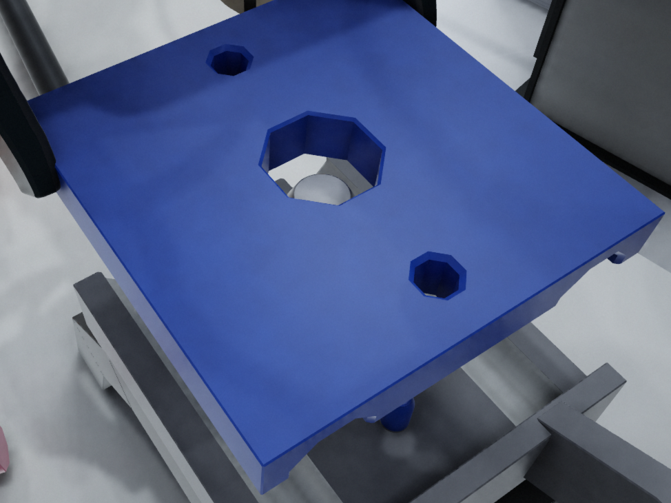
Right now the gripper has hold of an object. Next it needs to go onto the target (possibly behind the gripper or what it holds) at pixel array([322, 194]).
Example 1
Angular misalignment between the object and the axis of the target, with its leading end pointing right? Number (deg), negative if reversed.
-2

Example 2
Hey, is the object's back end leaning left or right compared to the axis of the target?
right

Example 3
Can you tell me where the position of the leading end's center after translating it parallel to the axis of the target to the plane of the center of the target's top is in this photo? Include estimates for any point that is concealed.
(317, 203)

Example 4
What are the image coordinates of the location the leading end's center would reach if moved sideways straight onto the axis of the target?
(323, 189)

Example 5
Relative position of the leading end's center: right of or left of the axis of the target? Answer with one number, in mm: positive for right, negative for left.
-1.0

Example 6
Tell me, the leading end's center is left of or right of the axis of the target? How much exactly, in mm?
1.0 mm left

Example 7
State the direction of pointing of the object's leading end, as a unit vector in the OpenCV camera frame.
[0.00, 0.58, 0.81]

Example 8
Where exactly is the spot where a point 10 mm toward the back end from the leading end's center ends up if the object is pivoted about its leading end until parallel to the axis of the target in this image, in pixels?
(320, 163)

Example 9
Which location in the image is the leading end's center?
(317, 197)

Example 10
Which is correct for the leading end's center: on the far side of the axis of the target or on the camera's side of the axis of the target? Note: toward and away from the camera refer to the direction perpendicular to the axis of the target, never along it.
camera's side

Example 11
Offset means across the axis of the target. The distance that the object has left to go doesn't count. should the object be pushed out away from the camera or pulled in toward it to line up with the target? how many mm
pushed out away from the camera, 2.5 mm

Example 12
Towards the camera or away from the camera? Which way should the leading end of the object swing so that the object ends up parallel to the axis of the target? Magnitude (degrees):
1 deg towards

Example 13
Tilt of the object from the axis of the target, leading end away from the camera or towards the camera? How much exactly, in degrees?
1 deg away
